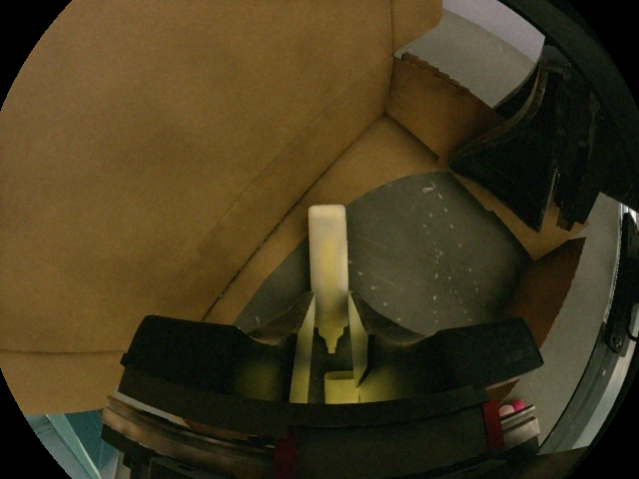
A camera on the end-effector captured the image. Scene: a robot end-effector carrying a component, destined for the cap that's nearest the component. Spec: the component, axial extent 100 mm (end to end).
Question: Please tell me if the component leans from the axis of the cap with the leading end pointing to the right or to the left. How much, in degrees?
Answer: 1° left
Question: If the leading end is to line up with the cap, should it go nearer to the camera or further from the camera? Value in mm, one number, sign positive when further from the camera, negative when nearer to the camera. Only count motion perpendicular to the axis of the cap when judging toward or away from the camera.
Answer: -6
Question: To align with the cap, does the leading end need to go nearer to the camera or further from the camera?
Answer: Nearer
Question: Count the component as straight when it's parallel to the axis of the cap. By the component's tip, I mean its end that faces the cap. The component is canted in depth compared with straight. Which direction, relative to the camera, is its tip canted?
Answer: Away from the camera
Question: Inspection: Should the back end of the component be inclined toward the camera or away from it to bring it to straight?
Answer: The back end should be inclined 11° away from the camera.
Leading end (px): (331, 352)
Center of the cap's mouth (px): (341, 375)
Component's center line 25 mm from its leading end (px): (330, 320)
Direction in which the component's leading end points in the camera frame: [0.04, 1.00, 0.06]
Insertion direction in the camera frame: [0.04, 0.99, -0.14]
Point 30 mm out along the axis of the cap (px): (340, 335)
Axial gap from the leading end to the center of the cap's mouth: 15 mm
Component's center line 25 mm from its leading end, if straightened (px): (330, 318)
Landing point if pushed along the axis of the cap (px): (332, 372)
